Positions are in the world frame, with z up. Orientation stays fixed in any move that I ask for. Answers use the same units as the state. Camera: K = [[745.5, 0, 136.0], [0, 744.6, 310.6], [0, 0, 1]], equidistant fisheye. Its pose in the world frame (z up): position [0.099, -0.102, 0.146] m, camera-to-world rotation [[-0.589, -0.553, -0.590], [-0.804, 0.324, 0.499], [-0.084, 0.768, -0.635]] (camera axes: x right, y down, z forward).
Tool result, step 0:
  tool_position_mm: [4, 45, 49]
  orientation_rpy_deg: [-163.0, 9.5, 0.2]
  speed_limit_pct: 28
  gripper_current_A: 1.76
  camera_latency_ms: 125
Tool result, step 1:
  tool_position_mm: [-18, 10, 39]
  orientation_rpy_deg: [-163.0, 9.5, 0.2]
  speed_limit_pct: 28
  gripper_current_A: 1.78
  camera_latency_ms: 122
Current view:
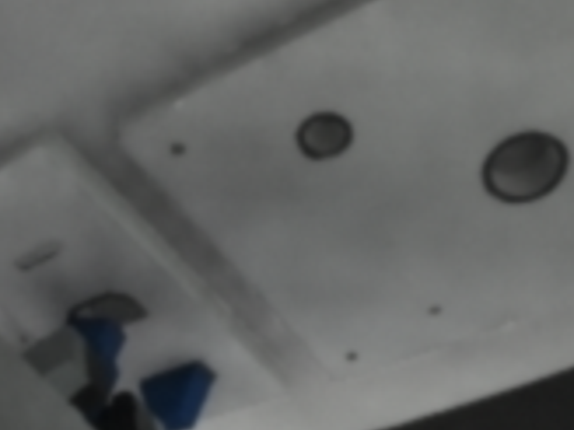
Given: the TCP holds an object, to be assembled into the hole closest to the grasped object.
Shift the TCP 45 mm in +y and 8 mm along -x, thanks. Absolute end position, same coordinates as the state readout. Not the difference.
[-26, 55, 39]
